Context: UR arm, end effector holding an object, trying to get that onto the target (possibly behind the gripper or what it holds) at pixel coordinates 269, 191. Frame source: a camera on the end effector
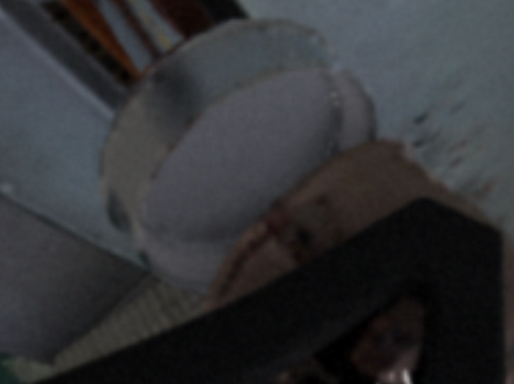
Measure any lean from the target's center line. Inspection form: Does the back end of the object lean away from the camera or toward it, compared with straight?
The back end leans 7° away from the camera.
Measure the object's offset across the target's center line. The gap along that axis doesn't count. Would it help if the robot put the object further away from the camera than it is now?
No
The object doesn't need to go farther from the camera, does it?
No, it doesn't.
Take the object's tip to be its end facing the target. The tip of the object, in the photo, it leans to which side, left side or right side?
left
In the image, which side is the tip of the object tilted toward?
Left
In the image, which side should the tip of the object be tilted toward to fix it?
Right
